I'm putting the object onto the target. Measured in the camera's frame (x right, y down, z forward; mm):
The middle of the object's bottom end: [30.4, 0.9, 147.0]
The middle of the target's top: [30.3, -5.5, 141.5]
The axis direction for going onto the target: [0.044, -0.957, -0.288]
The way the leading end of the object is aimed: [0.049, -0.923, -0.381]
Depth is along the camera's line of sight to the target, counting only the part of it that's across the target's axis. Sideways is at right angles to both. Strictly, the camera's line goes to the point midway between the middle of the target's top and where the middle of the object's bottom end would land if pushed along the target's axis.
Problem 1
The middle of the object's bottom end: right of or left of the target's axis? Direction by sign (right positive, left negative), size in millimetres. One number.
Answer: -0.4

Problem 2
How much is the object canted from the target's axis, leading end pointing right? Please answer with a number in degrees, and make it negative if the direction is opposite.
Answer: 2

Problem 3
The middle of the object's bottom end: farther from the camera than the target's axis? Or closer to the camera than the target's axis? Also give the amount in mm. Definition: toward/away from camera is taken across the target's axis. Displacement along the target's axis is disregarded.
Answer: farther, 3.4 mm

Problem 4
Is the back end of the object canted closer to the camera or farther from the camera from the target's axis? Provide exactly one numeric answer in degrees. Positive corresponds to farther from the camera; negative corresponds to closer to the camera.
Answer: 5
